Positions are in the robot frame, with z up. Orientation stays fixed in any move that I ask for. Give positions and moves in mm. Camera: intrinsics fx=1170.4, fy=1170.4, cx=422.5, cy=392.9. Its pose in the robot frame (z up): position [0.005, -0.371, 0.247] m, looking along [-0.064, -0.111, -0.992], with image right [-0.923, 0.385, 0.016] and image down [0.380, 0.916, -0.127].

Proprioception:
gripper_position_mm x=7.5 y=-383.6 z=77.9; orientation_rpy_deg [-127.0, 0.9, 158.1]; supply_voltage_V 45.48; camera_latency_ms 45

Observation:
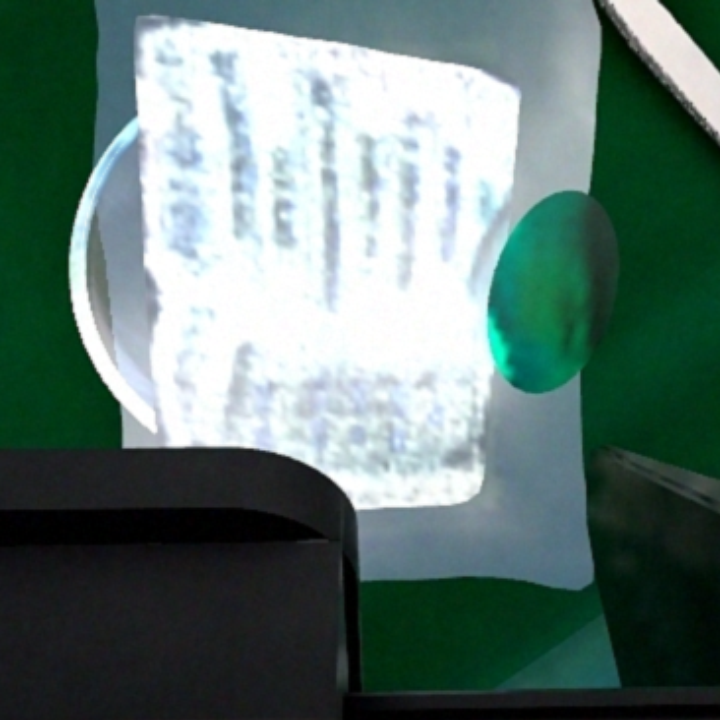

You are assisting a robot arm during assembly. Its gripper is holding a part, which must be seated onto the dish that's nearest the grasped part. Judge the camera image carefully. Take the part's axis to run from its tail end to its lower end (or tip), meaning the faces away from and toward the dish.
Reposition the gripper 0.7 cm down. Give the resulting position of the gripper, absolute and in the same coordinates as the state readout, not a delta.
x=7.5 y=-383.6 z=70.9
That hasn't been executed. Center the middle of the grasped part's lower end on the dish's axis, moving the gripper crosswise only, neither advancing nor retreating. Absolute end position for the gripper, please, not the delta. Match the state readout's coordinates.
x=20.7 y=-387.7 z=77.9
